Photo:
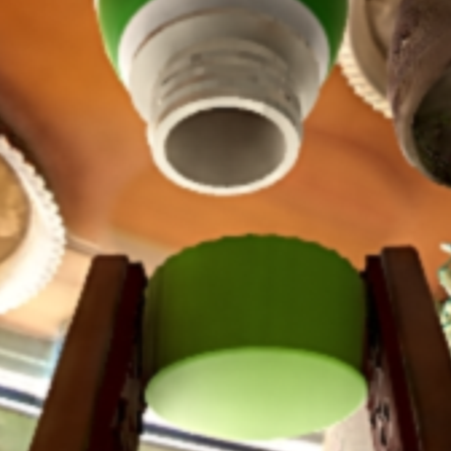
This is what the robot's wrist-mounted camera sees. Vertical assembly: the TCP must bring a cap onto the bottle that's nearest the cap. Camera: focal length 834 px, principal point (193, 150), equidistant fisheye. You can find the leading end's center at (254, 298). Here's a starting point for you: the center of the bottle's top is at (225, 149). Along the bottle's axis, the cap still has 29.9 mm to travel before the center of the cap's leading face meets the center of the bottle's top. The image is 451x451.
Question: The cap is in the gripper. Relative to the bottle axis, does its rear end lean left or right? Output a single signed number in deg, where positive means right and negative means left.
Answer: -0.5
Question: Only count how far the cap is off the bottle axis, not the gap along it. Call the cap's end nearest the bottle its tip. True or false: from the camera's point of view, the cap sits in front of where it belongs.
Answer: True
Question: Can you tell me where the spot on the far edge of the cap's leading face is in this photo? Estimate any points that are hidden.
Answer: (254, 350)
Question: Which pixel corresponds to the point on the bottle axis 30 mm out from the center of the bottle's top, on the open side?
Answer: (227, 305)
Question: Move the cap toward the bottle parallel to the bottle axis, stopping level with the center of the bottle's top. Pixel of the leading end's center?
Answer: (248, 141)
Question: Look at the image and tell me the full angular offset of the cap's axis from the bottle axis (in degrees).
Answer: 1.1
